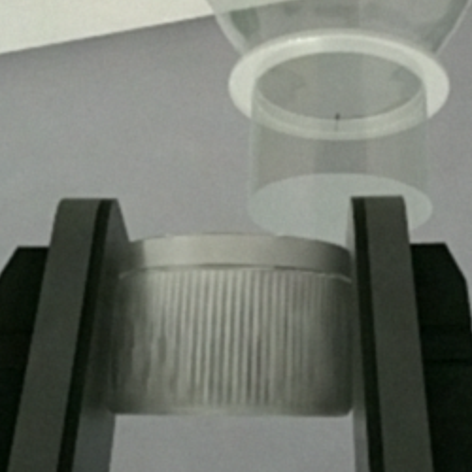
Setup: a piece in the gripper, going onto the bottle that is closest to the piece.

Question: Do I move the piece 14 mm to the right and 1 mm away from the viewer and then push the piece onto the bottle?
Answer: Not yet. Tilt the piece's rear end 10.1° toward the viewer, pivoting on its leading end. Then make that move, and slide it straight on.

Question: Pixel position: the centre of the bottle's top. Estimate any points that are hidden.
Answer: (339, 211)

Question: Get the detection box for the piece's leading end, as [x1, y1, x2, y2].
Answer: [122, 230, 350, 268]

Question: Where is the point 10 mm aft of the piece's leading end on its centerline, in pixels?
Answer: (233, 332)

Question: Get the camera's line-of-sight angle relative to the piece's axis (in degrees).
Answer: 81.0

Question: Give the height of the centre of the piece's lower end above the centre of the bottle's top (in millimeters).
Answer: 6

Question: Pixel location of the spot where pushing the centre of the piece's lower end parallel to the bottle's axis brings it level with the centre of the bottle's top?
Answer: (239, 206)

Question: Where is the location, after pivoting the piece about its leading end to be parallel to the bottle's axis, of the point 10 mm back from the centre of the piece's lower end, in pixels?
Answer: (232, 330)
